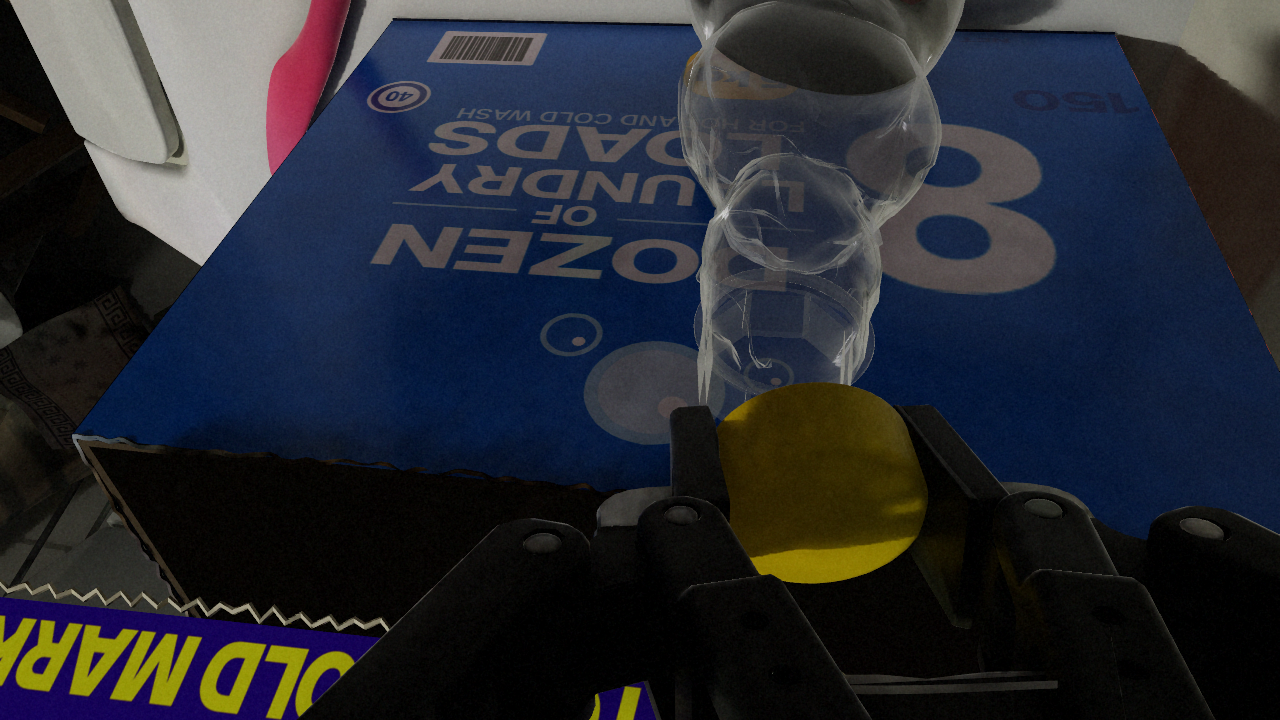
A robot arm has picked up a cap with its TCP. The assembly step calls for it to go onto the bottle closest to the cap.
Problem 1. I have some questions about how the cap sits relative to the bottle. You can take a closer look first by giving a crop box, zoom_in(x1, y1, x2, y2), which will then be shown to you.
zoom_in(600, 180, 1010, 590)
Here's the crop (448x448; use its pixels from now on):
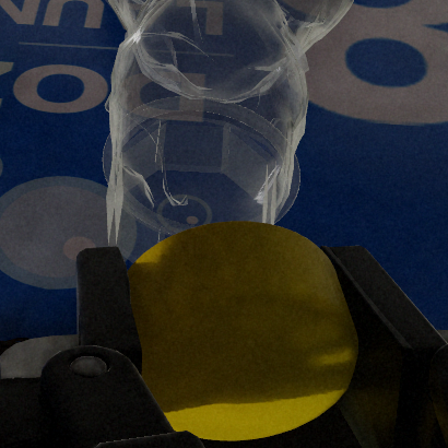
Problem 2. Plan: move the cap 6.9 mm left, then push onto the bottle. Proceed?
Not yet. Tilt the cap's tail end 11° left and 3° away from the camera, pivoting on its leading end. Then make that move, and slide it straight on.
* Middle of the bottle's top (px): (189,227)
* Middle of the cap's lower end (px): (226,300)
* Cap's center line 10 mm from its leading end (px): (236,348)
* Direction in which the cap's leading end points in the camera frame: [-0.03, -0.65, 0.76]
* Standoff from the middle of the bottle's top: 16.8 mm
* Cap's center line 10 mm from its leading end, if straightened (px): (223,350)
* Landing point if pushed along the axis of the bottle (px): (230,225)
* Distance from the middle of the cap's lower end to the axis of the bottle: 6.9 mm
